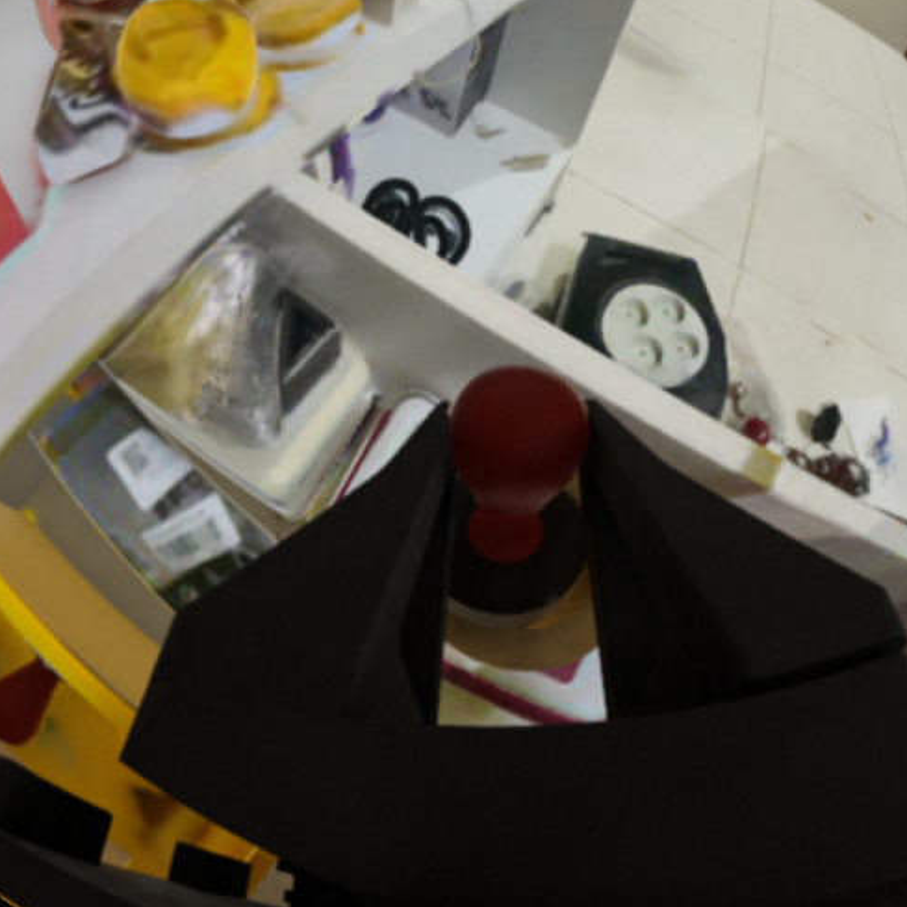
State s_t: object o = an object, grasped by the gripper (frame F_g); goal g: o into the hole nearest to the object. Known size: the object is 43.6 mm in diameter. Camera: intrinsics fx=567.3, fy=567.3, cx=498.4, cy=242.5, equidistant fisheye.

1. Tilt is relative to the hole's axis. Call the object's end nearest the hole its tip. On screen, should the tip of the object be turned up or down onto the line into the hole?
up
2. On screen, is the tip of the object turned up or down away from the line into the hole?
down
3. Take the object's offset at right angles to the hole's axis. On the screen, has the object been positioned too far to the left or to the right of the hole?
It has been positioned too far to the left.
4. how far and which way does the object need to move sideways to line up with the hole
10.2 mm right
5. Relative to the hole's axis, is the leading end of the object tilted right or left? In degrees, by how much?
Right, 9°
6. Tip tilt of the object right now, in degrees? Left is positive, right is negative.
-9°
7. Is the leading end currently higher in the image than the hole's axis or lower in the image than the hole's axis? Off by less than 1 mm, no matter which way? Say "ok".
Lower
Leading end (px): x=502, y=555
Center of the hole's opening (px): x=529, y=552
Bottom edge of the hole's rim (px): x=530, y=629
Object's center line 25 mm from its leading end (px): x=507, y=515
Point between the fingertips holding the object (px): x=517, y=423
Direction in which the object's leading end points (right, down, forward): [-0.05, 0.82, 0.58]
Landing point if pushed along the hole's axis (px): x=495, y=559
